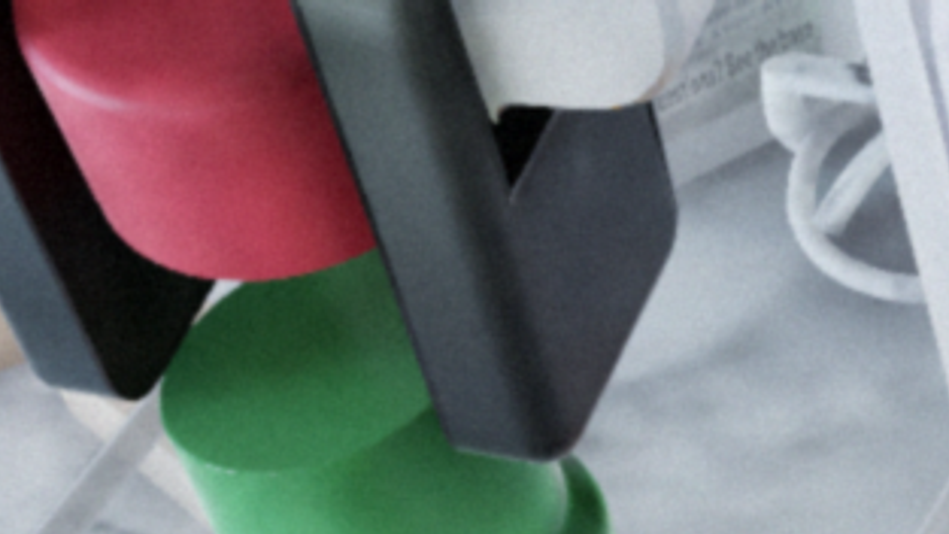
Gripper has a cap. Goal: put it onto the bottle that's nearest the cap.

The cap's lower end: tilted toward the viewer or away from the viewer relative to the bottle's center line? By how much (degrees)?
away, 10°
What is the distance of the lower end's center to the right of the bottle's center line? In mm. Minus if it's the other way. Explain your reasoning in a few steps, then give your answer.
Lower end at (294, 123), bottle at (319, 351)
Gap along the axis ≈ 15.9 mm
Pushed straight on, it lands at (383, 330)
Its miss has a component of 67.5 px to the right
Scale that way ≈ 16.39 px/mm
Offset = 67.5 / 16.39 = 4.1 mm
Answer: 4.1
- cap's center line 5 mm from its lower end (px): (269, 62)
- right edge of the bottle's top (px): (478, 281)
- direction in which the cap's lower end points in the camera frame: [0.22, 0.55, 0.80]
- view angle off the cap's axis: 47°
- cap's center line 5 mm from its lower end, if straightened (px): (264, 53)
